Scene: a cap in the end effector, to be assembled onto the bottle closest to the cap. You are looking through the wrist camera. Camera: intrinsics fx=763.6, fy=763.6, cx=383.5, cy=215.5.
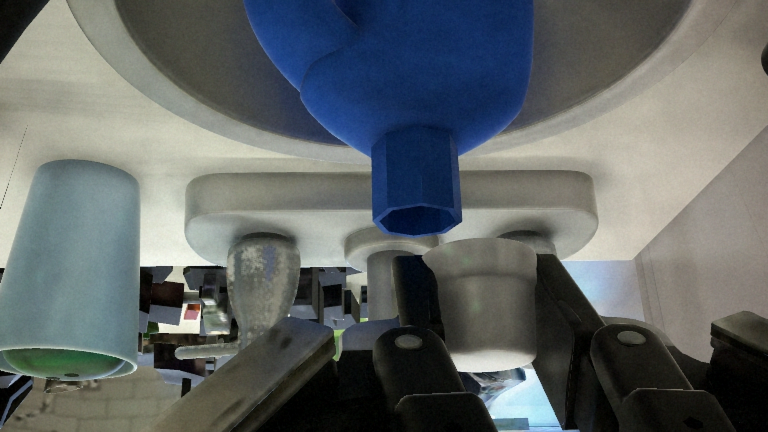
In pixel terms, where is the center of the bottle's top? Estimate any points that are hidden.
(417, 221)

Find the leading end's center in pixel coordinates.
(477, 258)

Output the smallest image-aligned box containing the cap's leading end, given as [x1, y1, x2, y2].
[420, 236, 536, 277]

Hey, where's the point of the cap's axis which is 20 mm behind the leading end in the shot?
(484, 348)

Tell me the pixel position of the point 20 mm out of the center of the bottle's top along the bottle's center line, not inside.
(421, 307)

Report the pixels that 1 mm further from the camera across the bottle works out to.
1.8

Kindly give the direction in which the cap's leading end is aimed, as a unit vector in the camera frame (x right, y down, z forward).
[-0.02, -0.91, 0.41]

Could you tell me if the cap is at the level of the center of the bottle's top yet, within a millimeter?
No

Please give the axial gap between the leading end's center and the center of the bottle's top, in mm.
9 mm

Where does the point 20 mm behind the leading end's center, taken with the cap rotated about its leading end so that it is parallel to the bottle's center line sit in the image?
(484, 348)

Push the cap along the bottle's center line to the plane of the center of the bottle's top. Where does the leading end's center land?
(474, 220)
